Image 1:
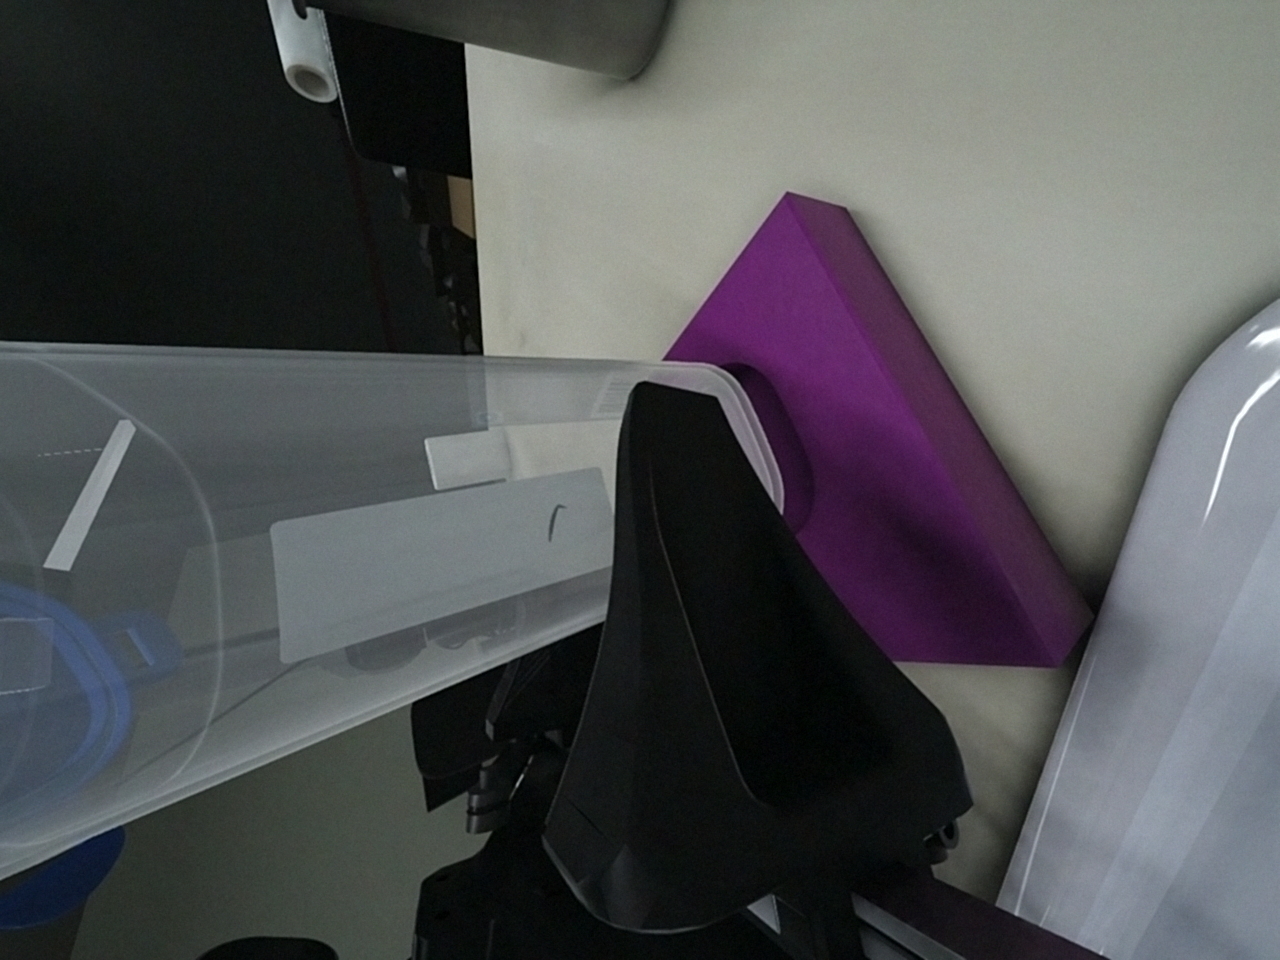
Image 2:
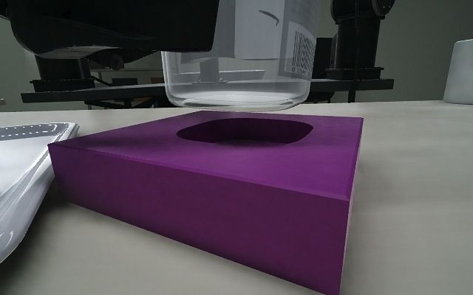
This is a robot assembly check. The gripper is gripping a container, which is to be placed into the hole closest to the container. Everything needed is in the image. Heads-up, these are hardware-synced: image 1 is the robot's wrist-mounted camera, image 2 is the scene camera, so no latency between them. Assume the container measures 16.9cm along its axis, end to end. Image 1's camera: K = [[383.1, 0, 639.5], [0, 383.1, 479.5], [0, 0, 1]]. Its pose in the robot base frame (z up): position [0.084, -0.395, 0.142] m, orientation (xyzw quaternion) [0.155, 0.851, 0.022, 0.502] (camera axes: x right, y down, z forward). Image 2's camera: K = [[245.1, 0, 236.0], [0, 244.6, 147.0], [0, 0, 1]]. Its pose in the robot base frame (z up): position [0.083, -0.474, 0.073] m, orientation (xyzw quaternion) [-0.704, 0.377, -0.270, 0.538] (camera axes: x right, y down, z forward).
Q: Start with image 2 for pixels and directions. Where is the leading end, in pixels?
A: (239, 103)
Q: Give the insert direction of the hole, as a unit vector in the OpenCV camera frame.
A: [0.03, 0.96, 0.27]
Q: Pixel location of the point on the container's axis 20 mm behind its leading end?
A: (240, 59)
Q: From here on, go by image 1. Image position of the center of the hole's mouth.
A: (726, 464)
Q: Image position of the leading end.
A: (706, 471)
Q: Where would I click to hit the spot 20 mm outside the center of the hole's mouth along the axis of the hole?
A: (682, 475)
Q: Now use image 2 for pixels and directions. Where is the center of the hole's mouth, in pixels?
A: (246, 128)
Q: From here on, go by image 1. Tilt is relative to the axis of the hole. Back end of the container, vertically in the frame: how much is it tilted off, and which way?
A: 2°, up
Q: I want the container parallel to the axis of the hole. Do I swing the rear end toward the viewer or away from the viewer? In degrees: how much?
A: 1° toward
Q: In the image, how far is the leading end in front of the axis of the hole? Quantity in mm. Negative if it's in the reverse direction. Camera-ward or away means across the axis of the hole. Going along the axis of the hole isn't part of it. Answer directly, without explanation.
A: 4.2
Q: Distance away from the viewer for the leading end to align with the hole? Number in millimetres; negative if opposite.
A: 4.2
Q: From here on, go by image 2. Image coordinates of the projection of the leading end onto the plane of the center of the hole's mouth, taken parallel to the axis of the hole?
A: (240, 129)
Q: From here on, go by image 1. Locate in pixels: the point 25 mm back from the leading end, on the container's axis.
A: (640, 483)
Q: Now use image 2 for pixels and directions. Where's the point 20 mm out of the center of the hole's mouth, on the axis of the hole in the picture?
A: (245, 88)
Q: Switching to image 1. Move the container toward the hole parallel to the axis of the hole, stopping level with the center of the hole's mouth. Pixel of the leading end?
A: (735, 464)
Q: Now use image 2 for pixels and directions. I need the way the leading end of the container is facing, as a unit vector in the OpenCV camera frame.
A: [-0.01, 0.96, 0.29]
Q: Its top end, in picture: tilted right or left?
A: right
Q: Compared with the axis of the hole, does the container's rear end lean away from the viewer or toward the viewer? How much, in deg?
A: 1° toward
